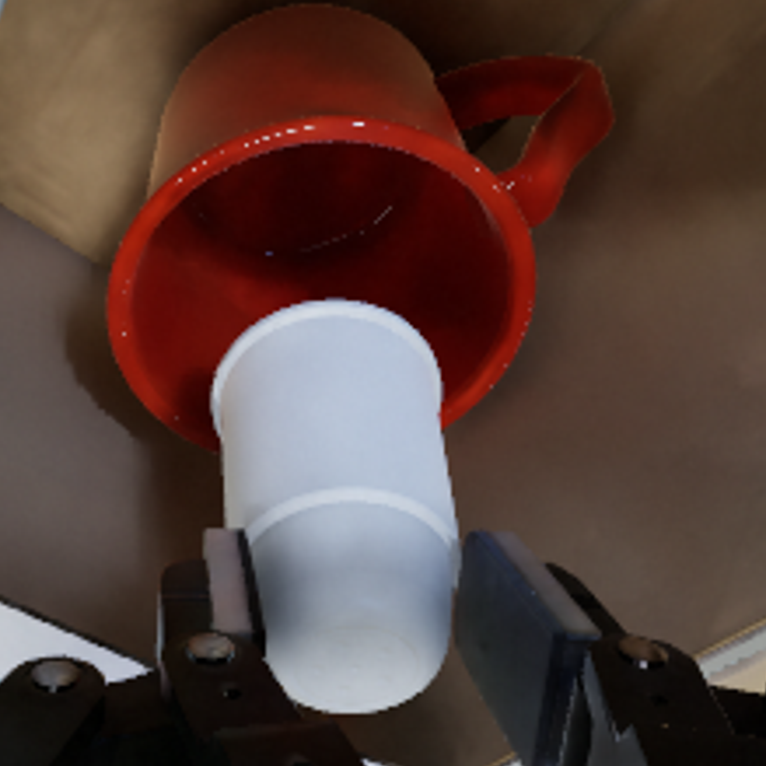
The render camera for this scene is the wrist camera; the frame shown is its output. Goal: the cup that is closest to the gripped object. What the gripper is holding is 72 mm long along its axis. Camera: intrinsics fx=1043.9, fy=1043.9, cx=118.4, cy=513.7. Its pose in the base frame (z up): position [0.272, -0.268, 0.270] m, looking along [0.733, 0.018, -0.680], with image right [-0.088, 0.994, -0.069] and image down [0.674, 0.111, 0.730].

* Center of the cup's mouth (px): [315, 322]
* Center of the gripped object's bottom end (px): [323, 394]
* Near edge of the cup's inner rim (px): [298, 144]
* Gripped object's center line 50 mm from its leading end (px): [342, 567]
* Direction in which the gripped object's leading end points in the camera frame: [0.08, -0.67, 0.74]
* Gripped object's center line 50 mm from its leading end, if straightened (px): [342, 584]
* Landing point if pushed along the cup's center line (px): [318, 334]

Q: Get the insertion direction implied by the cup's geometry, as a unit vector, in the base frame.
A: [0.00, 0.00, -1.00]

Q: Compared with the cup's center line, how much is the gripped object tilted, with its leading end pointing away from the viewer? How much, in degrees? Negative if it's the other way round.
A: 5

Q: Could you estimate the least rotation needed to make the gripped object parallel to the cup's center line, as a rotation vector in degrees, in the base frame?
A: [-1, 5, 0]

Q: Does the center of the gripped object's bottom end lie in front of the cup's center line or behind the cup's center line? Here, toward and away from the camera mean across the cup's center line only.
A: Behind

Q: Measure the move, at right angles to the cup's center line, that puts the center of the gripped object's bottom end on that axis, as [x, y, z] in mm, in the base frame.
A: [-3.0, -1.2, 0.0]

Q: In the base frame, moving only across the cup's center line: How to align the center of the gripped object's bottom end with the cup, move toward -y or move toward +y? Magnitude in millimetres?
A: -y, 1.2 mm
